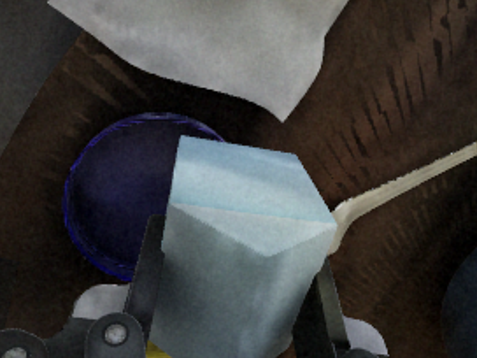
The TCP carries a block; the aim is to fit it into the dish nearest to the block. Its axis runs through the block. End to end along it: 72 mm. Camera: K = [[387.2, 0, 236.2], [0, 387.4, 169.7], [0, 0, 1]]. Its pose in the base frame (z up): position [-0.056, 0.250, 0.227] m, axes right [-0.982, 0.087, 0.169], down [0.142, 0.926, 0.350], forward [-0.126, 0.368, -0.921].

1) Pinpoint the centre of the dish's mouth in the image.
(159, 208)
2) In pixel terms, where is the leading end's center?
(226, 198)
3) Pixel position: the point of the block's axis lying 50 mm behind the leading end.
(239, 278)
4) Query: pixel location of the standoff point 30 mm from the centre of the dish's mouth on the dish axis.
(158, 238)
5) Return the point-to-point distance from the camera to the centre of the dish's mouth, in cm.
19.8 cm
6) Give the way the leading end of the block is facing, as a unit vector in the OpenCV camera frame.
[-0.10, -0.43, 0.90]
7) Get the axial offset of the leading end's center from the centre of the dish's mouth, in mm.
29.9 mm
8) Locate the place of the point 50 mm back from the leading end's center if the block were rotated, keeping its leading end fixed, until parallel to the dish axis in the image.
(249, 266)
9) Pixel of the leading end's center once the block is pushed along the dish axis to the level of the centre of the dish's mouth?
(217, 173)
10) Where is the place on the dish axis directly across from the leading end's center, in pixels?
(158, 238)
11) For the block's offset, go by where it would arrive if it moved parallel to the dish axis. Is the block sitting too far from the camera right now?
No
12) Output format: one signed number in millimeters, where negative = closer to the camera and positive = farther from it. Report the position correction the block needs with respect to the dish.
14.4
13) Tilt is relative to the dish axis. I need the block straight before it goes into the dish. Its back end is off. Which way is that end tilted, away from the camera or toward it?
Away from the camera.
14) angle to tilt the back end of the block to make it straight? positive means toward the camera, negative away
+4.4°
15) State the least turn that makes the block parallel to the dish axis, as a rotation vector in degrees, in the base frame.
[4, -4, 0]
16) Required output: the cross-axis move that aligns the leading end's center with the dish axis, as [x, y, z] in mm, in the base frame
[31.1, 14.0, 0.0]
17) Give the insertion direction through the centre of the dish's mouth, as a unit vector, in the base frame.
[0.00, 0.00, -1.00]
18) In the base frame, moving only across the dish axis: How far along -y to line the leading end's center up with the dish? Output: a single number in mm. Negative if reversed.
-14.0
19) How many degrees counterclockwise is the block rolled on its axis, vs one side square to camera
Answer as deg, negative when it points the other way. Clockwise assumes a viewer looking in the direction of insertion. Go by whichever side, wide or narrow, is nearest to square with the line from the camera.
-20.1
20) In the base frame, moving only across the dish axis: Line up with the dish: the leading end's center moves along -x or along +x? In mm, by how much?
+x, 31.1 mm
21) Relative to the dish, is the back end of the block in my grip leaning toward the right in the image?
No
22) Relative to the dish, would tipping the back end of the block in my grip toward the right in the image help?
Yes
